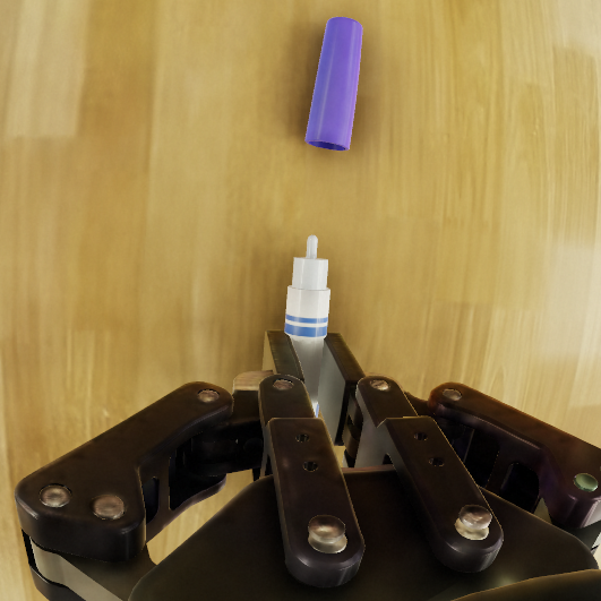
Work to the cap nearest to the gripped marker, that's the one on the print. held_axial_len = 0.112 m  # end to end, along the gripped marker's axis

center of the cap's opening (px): [326, 145]
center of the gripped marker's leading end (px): [312, 234]
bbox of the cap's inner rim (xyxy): [308, 140, 345, 150]
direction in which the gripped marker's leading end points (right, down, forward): [0.05, -1.00, -0.08]
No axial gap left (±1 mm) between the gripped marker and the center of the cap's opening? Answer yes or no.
no
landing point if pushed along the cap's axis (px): [328, 144]
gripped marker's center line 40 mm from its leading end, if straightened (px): [288, 352]
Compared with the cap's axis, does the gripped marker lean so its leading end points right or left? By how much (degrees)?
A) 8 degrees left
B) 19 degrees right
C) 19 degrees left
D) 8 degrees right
A
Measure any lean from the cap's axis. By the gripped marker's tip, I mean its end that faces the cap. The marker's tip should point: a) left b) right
b
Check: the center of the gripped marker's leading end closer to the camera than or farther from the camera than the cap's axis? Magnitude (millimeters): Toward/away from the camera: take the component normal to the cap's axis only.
Unclear from this view: somewhere between 6 mm closer and 4 mm farther. I'd look again from closer, or from another side.
